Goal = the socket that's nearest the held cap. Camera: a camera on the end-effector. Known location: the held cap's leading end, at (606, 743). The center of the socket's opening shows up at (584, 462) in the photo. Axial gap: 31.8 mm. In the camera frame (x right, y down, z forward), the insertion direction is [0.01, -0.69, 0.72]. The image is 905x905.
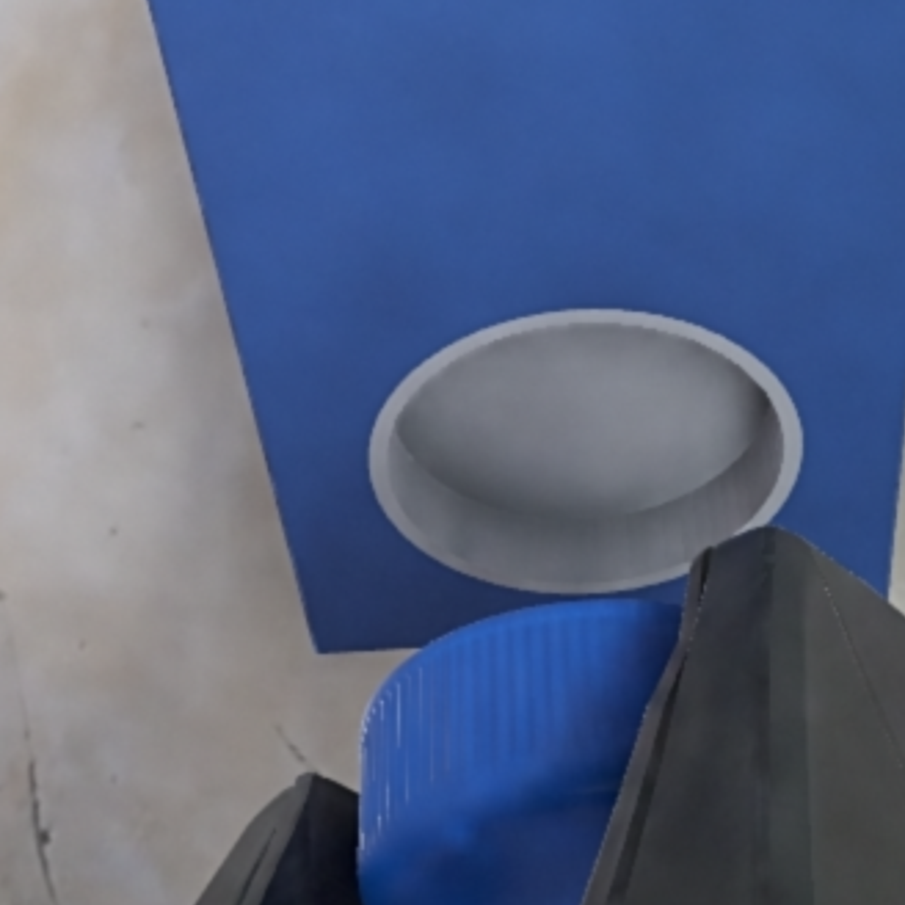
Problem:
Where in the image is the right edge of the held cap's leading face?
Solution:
(857, 736)

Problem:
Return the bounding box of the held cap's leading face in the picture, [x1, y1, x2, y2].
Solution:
[362, 597, 857, 865]

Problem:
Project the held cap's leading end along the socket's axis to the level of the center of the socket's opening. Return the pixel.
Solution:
(578, 362)

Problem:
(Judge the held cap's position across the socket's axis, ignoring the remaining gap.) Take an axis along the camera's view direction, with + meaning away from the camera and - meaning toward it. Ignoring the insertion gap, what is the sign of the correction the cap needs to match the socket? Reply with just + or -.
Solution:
+

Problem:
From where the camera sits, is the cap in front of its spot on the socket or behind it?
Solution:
in front

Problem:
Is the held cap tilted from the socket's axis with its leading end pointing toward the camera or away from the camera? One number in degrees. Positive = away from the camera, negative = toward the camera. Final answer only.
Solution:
-1
